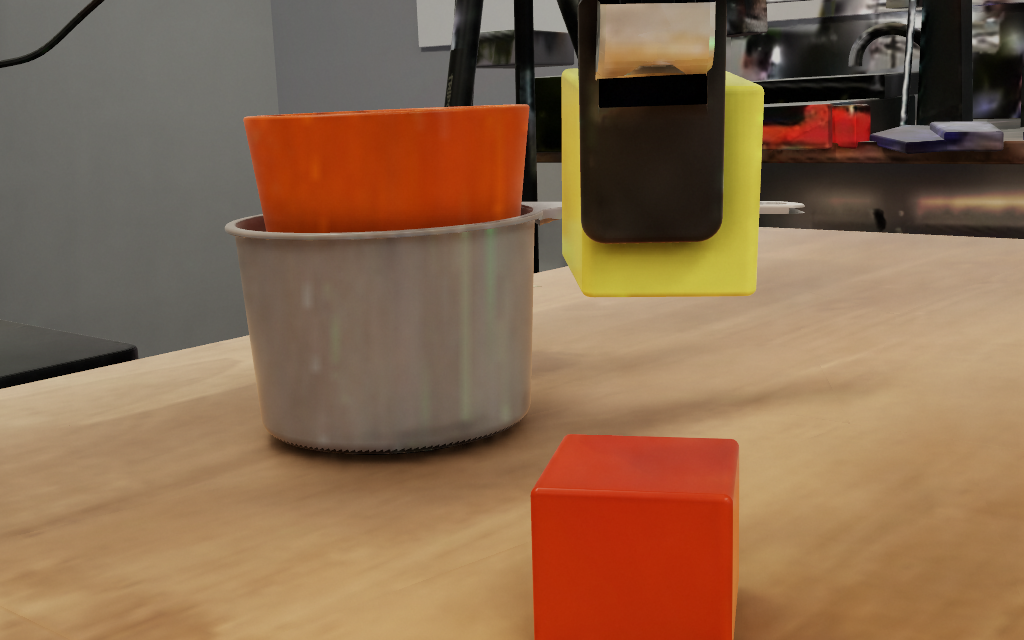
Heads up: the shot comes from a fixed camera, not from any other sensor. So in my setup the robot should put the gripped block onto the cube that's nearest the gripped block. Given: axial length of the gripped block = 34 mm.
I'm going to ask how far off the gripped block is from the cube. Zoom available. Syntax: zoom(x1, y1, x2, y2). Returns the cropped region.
zoom(360, 200, 780, 620)
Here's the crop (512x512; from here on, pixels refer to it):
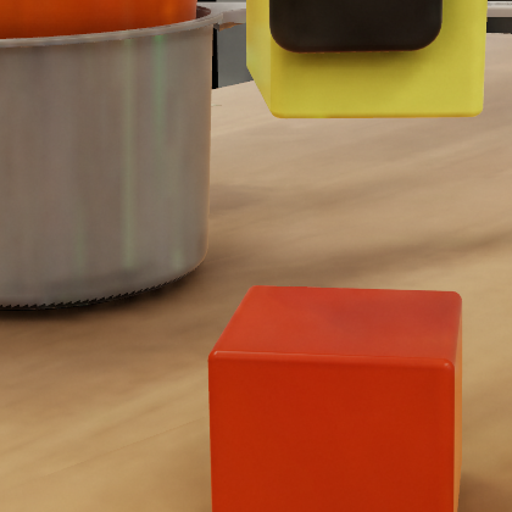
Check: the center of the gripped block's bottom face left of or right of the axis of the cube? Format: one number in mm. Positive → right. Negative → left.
2.9
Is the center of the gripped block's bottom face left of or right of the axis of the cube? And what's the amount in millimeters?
Right, 2.9 mm
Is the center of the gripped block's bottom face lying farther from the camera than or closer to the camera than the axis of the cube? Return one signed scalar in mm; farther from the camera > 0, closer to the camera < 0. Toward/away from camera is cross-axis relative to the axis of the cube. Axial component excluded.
7.9
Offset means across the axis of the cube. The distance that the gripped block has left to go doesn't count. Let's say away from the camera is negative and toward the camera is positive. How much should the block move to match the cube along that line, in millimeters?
+7.9 mm
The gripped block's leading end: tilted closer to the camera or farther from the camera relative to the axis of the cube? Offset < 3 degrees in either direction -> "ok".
Farther
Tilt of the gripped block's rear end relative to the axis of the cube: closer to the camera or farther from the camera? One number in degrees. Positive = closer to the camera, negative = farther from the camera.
7
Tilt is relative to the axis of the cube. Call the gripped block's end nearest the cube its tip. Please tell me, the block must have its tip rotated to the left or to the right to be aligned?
To the right.
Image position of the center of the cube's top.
(341, 317)
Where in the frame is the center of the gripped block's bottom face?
(357, 93)
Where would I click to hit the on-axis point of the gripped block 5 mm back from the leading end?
(357, 59)
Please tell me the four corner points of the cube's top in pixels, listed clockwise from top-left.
(247, 283), (461, 287), (453, 359), (205, 351)
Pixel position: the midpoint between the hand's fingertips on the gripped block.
(348, 17)
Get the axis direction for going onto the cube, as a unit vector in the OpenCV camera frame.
[0.04, 0.98, 0.18]
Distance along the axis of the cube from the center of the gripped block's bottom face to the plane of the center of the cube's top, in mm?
30.8 mm
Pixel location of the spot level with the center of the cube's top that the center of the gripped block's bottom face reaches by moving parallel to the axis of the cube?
(361, 301)
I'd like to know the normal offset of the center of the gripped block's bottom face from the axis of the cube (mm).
8.4 mm
